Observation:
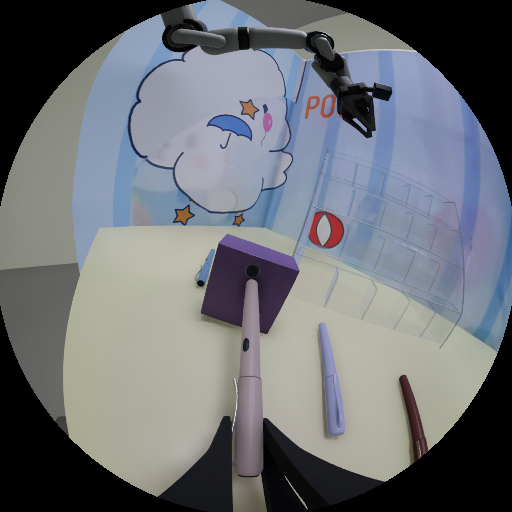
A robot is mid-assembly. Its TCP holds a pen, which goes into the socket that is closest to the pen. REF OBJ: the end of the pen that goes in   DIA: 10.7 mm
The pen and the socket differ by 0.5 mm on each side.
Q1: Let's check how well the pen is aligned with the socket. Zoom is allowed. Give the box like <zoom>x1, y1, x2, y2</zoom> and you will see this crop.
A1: <zoom>200, 240, 300, 340</zoom>
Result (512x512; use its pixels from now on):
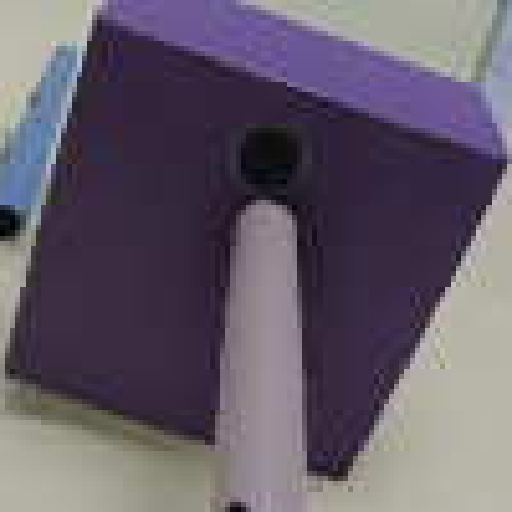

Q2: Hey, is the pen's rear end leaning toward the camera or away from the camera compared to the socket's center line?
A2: Away

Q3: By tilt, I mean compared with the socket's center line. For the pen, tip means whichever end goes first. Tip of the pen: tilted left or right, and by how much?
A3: Left by 4°

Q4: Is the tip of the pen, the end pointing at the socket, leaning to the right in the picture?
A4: No

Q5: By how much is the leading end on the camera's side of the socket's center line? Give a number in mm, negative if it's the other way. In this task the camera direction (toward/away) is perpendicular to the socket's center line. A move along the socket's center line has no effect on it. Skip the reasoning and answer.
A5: -9

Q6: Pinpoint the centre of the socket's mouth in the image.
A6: (268, 159)

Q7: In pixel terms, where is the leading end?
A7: (265, 218)

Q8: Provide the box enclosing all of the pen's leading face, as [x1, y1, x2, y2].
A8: [238, 196, 293, 238]

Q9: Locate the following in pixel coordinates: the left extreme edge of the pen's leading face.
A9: (238, 215)

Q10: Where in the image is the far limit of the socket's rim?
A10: (264, 191)

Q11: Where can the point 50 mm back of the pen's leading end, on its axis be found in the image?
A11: (259, 464)

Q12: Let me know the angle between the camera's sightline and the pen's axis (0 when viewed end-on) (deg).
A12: 41°

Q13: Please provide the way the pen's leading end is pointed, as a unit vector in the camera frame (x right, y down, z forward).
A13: [0.00, -0.53, 0.85]

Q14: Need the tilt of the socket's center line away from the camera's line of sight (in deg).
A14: 25°

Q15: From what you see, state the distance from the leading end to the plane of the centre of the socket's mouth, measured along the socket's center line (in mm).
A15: 3 mm

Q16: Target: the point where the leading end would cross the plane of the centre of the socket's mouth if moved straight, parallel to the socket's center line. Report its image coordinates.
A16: (266, 209)
